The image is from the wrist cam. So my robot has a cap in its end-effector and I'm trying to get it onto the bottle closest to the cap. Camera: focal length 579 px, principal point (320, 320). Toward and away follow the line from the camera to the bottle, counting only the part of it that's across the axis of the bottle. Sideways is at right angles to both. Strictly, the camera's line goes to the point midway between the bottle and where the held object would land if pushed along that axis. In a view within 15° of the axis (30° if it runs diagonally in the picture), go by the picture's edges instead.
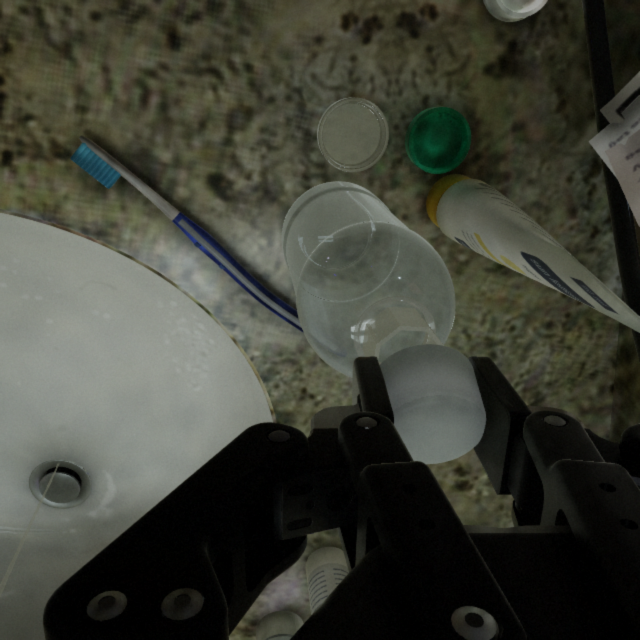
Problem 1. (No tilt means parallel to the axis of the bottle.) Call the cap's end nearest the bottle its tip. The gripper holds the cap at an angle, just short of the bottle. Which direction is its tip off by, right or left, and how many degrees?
Right, 13 degrees
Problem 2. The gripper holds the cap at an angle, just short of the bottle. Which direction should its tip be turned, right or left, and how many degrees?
Left, 13 degrees
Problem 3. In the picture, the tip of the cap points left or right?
right
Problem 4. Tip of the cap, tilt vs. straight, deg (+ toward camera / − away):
13°
